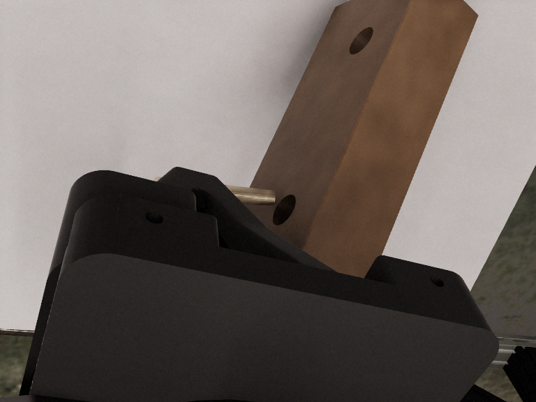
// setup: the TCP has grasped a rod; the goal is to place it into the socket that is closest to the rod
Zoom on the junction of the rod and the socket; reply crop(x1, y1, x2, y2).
crop(210, 140, 320, 250)
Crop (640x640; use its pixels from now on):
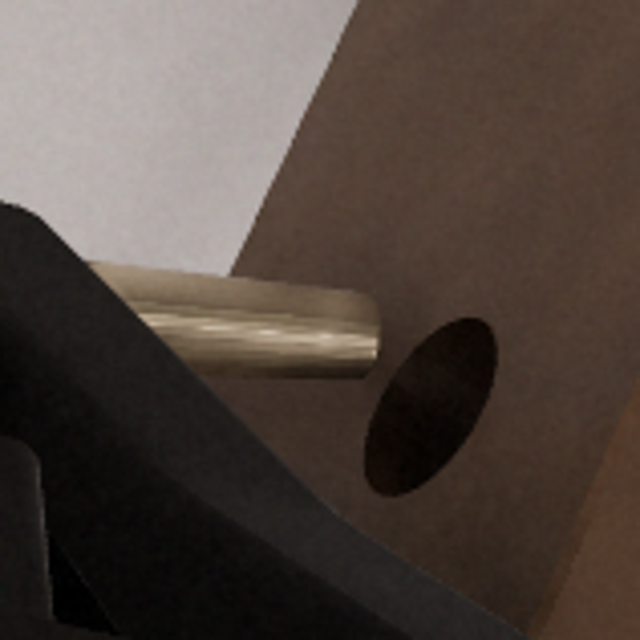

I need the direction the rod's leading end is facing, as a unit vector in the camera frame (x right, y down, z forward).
[0.88, 0.06, 0.48]

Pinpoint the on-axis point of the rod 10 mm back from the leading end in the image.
x=206, y=325

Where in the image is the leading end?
x=362, y=336

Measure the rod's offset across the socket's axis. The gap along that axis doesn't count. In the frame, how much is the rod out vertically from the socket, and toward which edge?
1.3 mm, toward the top edge

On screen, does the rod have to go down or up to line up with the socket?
Down

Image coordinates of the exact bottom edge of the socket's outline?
x=375, y=493

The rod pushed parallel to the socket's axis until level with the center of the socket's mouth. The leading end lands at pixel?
x=388, y=353

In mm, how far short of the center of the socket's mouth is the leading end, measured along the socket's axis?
2.0 mm

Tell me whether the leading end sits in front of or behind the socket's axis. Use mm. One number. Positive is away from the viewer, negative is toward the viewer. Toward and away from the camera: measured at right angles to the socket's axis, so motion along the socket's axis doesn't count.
+7.6

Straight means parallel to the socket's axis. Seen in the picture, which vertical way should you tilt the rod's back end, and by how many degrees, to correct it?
Up, 24°

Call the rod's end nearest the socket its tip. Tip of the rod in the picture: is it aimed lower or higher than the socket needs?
higher

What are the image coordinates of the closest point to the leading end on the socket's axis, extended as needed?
x=402, y=389
